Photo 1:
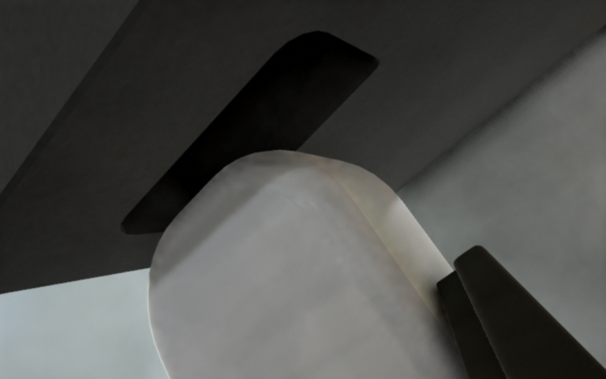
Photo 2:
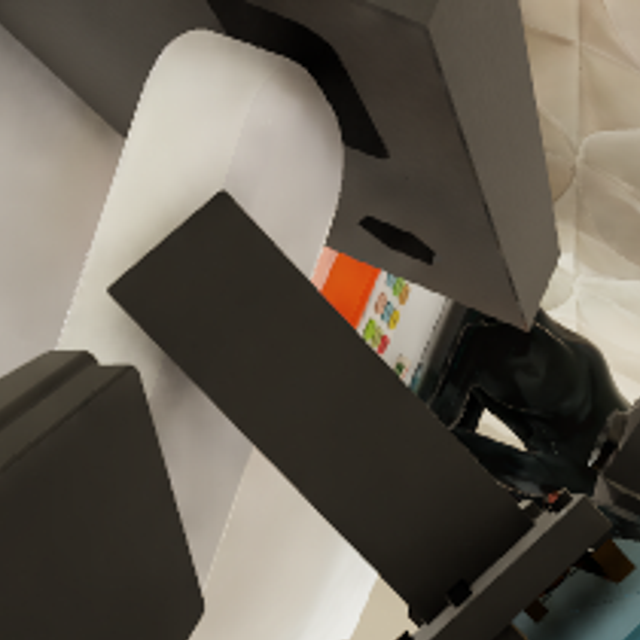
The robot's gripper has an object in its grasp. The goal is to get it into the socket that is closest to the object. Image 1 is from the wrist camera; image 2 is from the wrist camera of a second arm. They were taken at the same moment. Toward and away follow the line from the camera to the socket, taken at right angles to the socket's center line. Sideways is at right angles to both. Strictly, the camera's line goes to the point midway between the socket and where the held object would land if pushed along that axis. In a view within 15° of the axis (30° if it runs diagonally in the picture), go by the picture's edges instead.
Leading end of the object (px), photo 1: (229, 195)
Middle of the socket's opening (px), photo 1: (249, 149)
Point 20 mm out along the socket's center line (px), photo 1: (316, 254)
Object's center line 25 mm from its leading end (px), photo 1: (306, 328)
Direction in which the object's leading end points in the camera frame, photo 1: [-0.51, -0.78, 0.37]
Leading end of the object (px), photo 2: (278, 72)
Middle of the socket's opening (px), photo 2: (303, 83)
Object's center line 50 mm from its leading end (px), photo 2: (188, 336)
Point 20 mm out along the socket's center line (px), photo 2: (262, 180)
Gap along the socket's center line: 3.0 mm
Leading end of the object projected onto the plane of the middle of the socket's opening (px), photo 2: (285, 56)
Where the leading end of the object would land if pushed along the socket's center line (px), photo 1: (220, 180)

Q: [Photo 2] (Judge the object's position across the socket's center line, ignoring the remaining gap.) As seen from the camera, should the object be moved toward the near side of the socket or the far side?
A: far

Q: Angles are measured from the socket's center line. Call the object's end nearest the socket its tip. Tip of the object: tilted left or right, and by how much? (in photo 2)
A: Left by 4°

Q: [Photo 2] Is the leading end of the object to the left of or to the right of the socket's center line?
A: Left

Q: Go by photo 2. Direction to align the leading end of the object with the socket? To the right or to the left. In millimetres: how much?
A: Right, 4.4 mm

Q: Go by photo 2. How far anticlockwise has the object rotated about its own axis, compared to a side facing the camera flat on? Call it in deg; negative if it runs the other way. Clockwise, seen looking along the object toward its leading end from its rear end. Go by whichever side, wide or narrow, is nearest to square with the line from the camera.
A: +27

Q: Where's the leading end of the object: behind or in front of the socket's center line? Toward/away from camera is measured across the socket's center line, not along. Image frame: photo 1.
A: Behind

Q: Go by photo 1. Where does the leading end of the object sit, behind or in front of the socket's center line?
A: Behind
